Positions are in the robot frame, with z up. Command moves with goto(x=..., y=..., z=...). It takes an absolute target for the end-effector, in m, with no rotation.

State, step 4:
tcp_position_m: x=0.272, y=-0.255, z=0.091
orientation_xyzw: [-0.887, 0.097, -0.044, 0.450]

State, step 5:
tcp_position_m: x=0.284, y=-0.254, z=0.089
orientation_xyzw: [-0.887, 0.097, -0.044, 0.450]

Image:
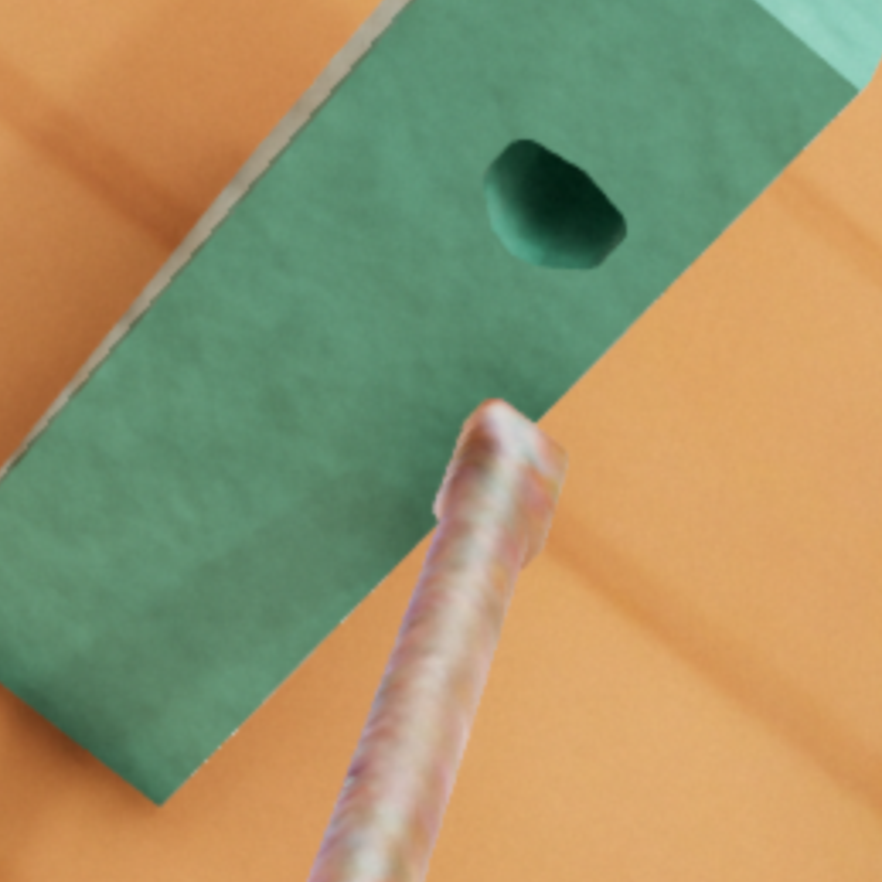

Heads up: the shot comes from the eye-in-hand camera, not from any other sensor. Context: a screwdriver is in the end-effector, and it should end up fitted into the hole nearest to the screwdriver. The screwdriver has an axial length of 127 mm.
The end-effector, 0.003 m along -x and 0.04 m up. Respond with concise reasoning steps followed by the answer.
Now at x=0.284, y=-0.254, z=0.089
Move by x=-0.003, y=0.000, z=0.040
x: 0.284 - 0.003 = 0.281
y: -0.254 + 0.000 = -0.254
z: 0.089 + 0.040 = 0.129
Answer: goto(x=0.281, y=-0.254, z=0.129)
